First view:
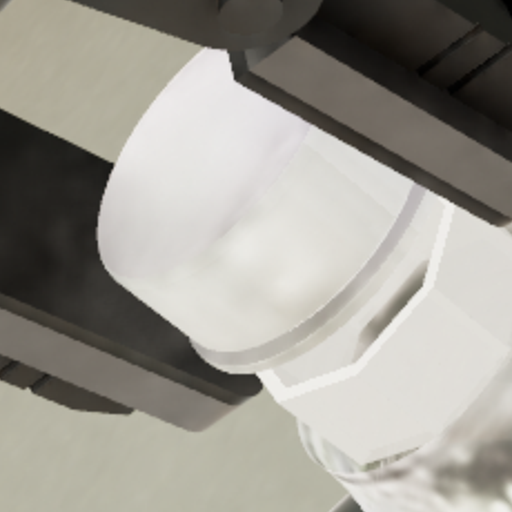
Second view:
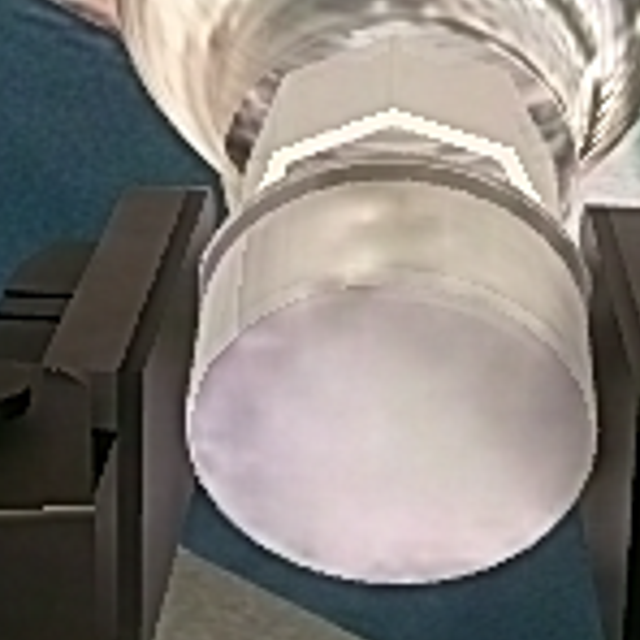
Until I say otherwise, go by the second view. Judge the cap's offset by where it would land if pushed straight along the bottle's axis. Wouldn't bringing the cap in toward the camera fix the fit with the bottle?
Yes
